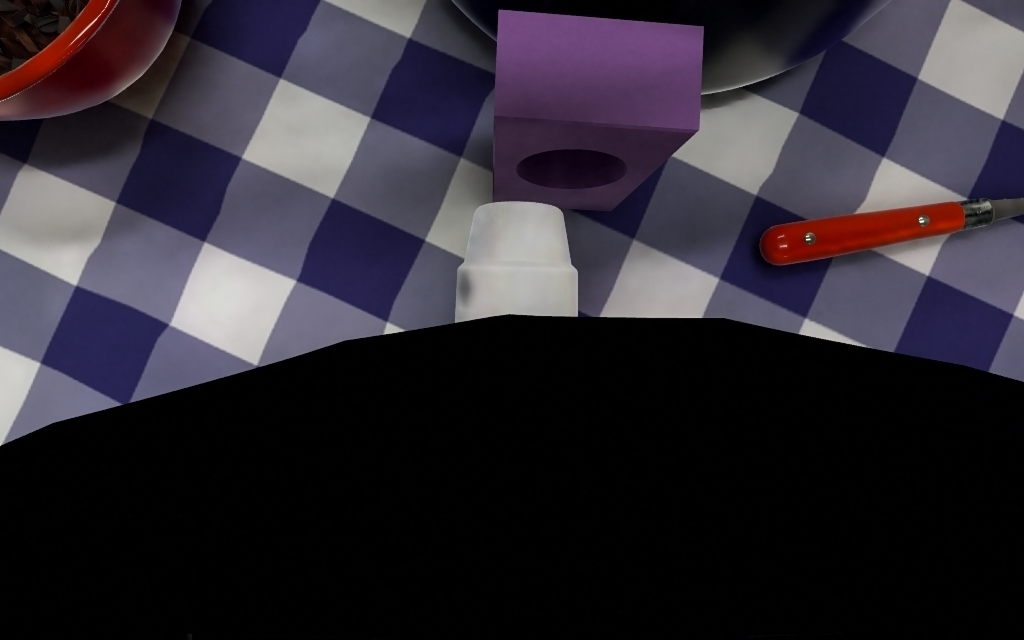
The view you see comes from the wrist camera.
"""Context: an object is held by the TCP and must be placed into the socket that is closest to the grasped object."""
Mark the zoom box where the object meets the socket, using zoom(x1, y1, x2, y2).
zoom(320, 0, 740, 420)
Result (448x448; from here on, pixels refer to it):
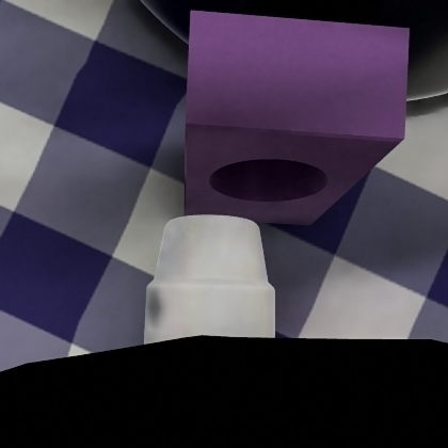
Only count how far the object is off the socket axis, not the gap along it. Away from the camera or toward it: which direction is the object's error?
Toward the camera.
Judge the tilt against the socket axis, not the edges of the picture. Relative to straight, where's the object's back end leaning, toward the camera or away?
It's leaning away from the camera.
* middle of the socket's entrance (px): [267, 183]
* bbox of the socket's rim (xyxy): [208, 159, 328, 201]
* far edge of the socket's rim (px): [263, 201]
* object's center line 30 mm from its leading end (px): [209, 319]
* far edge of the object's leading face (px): [214, 228]
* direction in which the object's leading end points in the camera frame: [0.02, -1.00, -0.09]
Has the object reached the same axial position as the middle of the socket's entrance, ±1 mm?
no
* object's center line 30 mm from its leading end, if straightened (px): [207, 319]
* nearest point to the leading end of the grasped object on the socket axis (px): [265, 229]
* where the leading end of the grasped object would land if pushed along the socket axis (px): [214, 173]
